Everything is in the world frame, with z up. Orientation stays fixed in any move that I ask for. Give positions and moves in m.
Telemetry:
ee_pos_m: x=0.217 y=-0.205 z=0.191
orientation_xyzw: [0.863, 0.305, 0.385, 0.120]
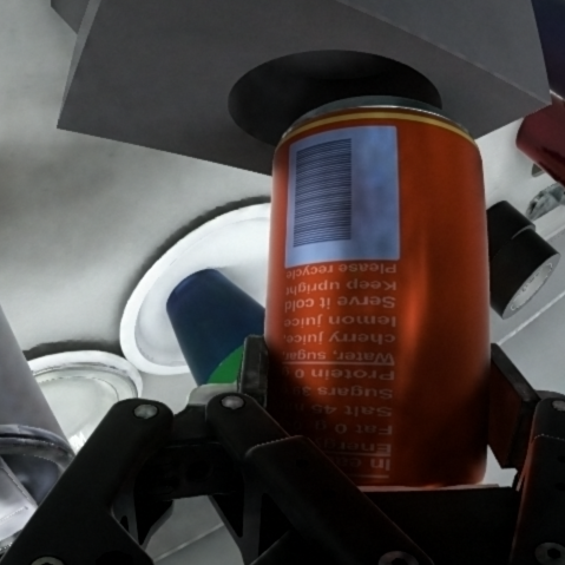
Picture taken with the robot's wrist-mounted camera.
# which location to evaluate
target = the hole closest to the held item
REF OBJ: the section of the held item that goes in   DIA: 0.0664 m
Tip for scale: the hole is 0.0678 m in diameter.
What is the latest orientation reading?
[0.863, 0.305, 0.385, 0.120]
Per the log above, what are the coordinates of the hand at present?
x=0.217 y=-0.205 z=0.191
